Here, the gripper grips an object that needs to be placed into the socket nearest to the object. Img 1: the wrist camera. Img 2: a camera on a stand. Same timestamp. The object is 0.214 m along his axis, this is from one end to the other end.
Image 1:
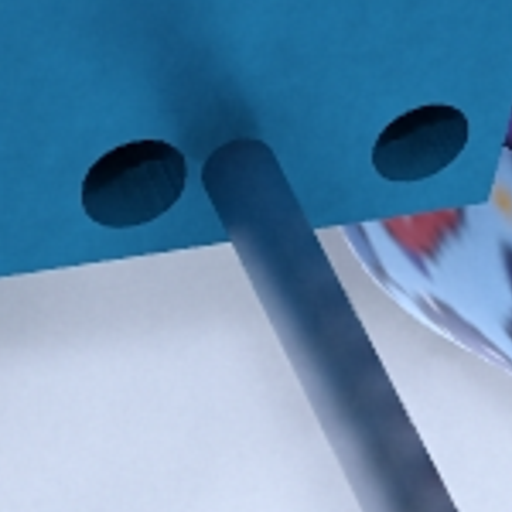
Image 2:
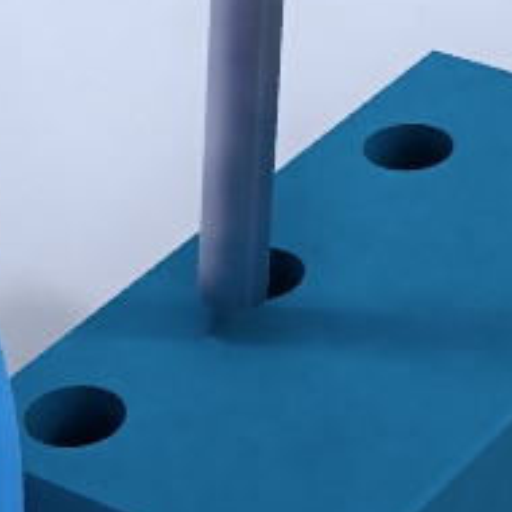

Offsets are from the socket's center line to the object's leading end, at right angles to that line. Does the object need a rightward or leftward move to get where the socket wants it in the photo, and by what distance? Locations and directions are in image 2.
Rightward, 2 mm

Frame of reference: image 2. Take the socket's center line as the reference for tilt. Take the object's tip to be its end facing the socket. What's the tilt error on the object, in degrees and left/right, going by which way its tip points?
9° left

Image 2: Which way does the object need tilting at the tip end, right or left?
Right

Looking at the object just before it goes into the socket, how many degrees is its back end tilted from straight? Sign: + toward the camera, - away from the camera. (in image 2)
+3°

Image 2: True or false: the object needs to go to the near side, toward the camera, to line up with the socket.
False

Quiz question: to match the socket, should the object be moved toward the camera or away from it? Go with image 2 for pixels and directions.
Away from it
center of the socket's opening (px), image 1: (134, 184)
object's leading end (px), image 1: (237, 168)
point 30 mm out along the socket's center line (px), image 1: (268, 467)
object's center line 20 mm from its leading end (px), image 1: (320, 325)
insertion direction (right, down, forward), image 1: [-0.40, -0.74, 0.54]
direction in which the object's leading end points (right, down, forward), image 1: [-0.38, -0.64, 0.67]
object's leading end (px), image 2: (231, 292)
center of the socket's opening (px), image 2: (252, 272)
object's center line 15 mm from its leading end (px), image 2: (245, 143)
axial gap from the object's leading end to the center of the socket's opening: 3 mm
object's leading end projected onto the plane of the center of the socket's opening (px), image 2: (234, 323)
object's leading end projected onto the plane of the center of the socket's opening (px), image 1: (224, 141)
